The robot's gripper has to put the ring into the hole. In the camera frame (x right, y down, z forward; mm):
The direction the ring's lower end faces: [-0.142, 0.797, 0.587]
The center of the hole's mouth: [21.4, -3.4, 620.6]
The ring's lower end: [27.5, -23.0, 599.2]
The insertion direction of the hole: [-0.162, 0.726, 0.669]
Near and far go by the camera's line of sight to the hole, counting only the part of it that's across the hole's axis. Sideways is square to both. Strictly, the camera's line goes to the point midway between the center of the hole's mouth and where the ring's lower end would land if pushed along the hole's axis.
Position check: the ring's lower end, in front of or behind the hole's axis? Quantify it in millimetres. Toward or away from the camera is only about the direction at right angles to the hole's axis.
2.2 mm in front

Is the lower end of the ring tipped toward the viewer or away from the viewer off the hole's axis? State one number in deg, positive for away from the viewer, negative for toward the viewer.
-6

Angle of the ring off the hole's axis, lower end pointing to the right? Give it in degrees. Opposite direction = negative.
2

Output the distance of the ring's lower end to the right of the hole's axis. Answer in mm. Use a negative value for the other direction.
1.8
